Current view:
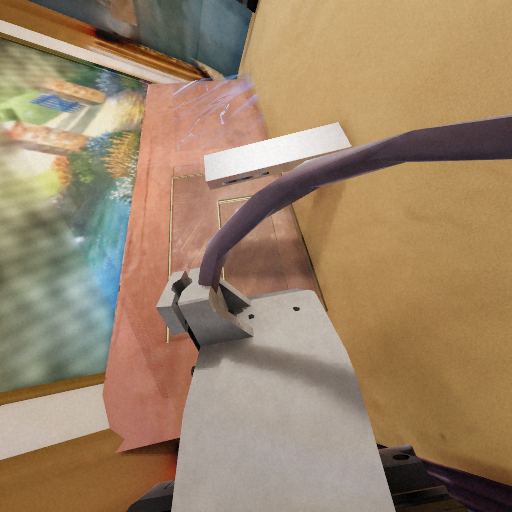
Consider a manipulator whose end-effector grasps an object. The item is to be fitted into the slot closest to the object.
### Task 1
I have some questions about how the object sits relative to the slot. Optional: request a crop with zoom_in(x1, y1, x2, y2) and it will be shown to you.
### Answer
zoom_in(130, 90, 320, 280)
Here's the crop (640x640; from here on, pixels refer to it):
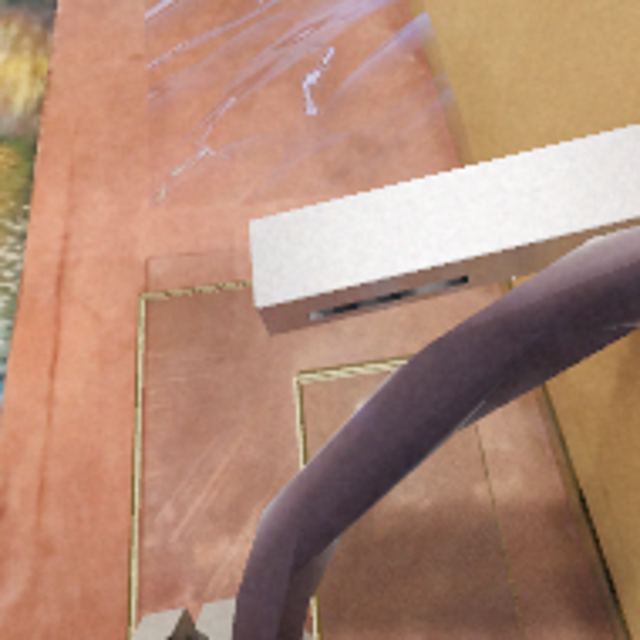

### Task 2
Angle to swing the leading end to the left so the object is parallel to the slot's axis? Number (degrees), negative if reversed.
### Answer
+1

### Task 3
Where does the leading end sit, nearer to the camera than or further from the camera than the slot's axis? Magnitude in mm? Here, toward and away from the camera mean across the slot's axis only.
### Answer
2 mm further
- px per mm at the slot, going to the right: 3.1
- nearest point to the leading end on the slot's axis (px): (397,352)
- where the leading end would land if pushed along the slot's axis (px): (368,306)
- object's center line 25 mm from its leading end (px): (387,428)
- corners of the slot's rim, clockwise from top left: (307,313), (467,275), (468,282), (310,320)
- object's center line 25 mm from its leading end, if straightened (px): (388,426)

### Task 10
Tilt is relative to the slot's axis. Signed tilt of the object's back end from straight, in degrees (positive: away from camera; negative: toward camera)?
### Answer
+2°

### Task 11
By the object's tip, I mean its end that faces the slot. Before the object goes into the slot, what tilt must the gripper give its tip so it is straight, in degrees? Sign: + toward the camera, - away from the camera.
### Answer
-2°
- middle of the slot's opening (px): (387,298)
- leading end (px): (377,360)
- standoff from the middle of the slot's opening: 22 mm

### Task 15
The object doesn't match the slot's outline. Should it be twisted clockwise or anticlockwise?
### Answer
anticlockwise
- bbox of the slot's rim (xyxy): [307, 275, 468, 320]
